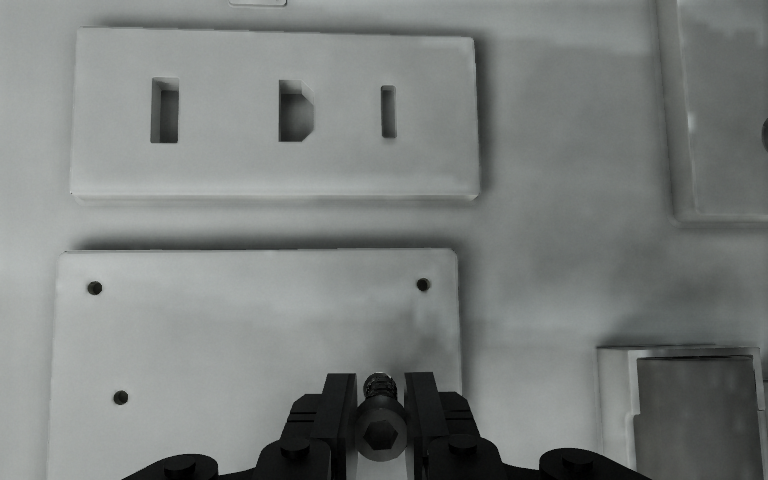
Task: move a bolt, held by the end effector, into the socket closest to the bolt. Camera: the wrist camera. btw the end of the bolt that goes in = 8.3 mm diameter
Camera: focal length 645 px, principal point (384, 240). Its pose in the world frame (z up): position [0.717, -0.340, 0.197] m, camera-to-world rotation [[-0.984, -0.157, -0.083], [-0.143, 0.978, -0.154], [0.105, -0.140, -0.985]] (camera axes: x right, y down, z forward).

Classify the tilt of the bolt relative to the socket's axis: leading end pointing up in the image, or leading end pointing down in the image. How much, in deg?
up, 16°

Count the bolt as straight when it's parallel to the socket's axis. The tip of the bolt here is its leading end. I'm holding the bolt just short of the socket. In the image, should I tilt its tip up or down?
Down

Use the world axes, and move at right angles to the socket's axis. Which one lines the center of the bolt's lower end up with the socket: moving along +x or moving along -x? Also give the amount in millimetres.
0 mm

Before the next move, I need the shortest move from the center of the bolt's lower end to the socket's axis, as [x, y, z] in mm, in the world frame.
[-0.1, 0.3, 0.0]

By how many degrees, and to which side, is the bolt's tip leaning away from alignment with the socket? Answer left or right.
6 degrees, right

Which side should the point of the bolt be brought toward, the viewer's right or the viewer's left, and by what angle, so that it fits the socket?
The viewer's left, 6°

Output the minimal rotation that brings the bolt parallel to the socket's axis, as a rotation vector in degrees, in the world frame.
[17, -4, 0]
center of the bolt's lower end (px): (381, 389)
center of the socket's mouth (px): (379, 389)
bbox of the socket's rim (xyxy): [363, 372, 395, 405]
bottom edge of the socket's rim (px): (379, 405)
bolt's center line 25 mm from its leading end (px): (380, 429)
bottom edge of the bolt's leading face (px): (381, 404)
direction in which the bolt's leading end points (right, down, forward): [0.01, -0.13, 0.99]
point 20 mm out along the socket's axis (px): (387, 396)
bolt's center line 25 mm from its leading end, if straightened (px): (392, 399)
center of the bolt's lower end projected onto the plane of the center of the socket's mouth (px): (379, 387)
